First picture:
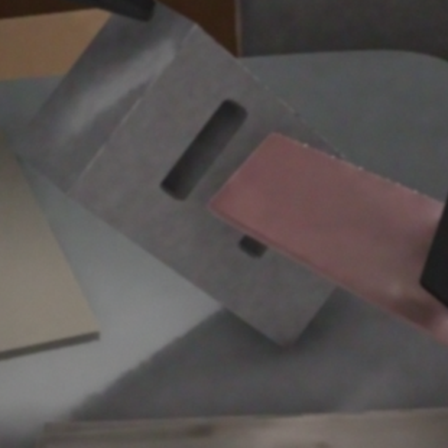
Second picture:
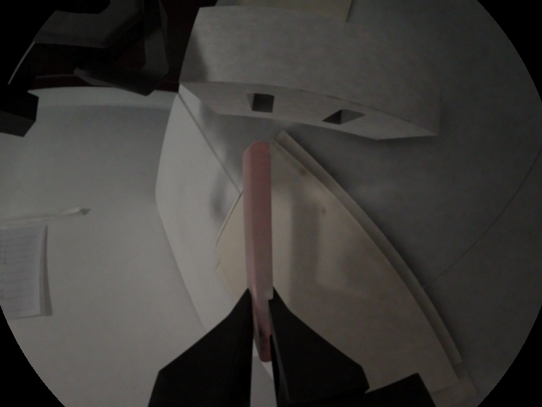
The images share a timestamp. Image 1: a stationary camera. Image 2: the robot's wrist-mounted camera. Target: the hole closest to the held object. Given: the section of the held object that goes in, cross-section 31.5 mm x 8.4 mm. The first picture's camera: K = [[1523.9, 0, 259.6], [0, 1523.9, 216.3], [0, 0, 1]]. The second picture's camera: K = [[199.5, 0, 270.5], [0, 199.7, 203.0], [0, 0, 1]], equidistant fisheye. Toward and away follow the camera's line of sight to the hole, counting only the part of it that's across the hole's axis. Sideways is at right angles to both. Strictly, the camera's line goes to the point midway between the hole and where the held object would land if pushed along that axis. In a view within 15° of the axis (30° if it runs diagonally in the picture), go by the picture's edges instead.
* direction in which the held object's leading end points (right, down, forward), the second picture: [-0.01, -0.99, -0.11]
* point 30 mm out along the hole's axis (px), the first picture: (259,187)
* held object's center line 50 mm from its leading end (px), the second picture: (256,249)
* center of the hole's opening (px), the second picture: (261,104)
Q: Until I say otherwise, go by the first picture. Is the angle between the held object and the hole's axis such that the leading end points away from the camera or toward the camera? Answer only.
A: toward
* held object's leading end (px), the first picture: (240,172)
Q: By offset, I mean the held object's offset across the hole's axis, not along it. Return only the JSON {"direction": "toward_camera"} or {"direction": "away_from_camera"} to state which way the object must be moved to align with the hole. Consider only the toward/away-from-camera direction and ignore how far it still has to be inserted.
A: {"direction": "away_from_camera"}
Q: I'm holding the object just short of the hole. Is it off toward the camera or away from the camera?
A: It's off toward the camera.
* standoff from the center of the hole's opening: 20.0 mm
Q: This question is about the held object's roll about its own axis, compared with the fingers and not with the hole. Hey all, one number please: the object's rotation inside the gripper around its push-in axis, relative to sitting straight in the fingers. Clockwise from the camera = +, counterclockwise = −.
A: 12°
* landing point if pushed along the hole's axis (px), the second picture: (259,103)
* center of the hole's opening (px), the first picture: (204,149)
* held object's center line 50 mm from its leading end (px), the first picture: (368,234)
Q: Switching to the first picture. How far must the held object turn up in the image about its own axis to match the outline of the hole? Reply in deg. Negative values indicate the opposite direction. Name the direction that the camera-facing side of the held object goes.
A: -13
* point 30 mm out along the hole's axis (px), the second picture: (253,166)
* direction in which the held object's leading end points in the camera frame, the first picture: [-0.69, -0.35, 0.63]
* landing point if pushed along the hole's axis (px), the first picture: (204,147)
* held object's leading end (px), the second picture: (254,145)
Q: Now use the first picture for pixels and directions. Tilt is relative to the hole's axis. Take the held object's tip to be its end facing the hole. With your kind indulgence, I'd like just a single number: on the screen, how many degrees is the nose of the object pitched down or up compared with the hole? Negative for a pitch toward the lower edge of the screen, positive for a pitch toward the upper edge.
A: -7°
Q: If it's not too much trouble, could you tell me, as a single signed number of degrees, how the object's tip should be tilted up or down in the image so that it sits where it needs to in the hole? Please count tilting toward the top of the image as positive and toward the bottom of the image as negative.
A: +7°
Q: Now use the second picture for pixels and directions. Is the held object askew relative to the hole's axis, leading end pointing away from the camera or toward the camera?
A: away
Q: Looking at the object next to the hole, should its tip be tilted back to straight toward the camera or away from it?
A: Its tip should be tilted back toward the camera.
